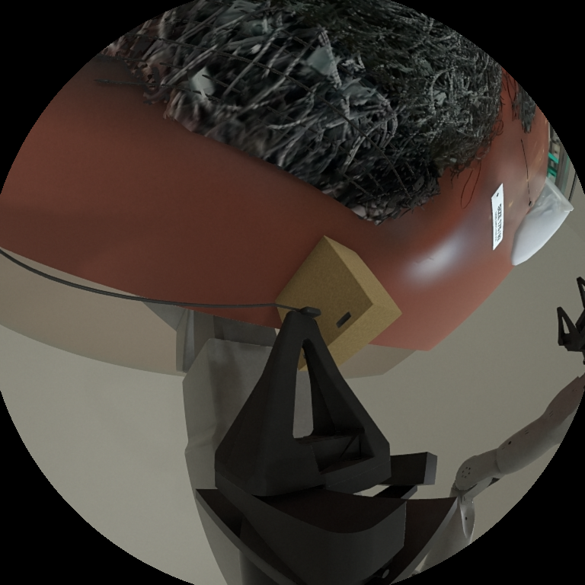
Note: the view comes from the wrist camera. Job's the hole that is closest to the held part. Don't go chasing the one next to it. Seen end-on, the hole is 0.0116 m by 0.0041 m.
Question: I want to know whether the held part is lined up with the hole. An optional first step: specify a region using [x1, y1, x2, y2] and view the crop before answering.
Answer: [220, 260, 360, 400]
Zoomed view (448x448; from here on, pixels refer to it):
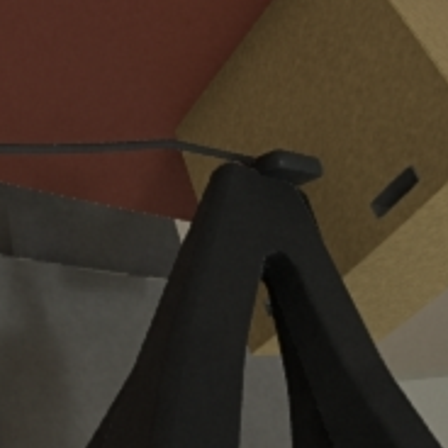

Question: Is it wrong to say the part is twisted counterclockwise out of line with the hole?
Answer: Yes

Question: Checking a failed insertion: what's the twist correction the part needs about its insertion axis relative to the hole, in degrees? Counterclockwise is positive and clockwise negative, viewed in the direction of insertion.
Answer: 22°

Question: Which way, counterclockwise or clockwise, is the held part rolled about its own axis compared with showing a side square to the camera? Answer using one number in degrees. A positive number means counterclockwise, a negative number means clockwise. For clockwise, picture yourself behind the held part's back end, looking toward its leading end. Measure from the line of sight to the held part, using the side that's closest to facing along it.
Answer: 24

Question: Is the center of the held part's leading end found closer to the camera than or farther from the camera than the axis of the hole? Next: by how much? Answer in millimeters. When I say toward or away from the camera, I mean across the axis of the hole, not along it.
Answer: 0.0 mm

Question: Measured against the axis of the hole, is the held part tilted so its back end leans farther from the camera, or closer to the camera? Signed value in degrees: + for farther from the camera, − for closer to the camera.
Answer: -3

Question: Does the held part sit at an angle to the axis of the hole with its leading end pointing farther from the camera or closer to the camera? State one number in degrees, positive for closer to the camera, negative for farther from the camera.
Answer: -3
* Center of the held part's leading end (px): [302, 176]
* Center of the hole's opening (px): [394, 192]
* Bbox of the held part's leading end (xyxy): [278, 157, 328, 195]
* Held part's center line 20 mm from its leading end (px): [207, 158]
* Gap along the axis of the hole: 23.9 mm
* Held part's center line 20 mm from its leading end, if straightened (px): [203, 157]
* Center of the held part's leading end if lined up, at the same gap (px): [302, 175]
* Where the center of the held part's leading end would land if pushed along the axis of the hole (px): [394, 193]
